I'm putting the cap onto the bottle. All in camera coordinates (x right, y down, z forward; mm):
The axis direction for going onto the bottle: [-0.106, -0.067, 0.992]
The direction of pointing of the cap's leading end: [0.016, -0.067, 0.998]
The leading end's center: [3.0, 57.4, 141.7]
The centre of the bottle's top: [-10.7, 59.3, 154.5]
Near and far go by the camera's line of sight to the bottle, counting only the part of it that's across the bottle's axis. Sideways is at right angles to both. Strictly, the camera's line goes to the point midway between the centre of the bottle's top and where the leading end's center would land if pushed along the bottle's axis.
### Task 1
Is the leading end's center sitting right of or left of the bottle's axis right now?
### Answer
Right

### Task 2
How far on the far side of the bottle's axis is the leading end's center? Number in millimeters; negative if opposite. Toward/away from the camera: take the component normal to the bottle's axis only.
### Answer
-1

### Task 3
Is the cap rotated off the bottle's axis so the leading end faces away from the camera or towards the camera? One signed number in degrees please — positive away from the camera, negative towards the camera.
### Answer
+1

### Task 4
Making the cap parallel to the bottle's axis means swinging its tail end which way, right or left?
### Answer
Right
